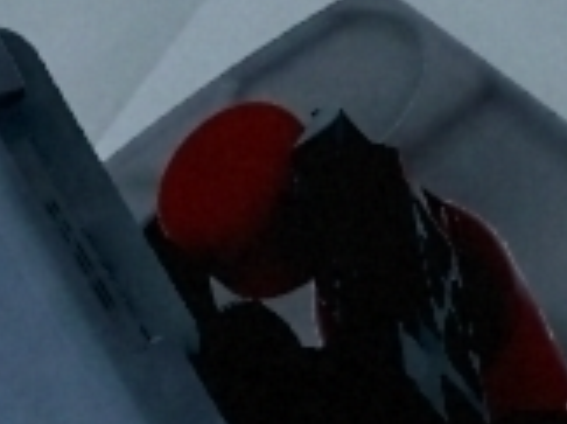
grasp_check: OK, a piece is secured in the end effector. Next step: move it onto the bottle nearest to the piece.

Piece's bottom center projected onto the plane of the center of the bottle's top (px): [293, 240]
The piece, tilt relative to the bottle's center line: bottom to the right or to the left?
Right
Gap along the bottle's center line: 4.1 mm
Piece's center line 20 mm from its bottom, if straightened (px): [232, 155]
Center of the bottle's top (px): [344, 188]
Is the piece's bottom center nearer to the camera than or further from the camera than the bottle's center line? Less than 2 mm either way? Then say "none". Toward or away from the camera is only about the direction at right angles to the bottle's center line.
Nearer
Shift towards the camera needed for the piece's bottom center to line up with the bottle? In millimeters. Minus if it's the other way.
-3.8
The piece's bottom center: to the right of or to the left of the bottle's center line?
Left
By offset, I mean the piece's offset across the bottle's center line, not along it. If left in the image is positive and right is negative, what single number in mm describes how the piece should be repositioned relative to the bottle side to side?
-13.1 mm
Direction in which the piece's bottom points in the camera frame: [0.60, 0.61, 0.52]
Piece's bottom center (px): [283, 226]
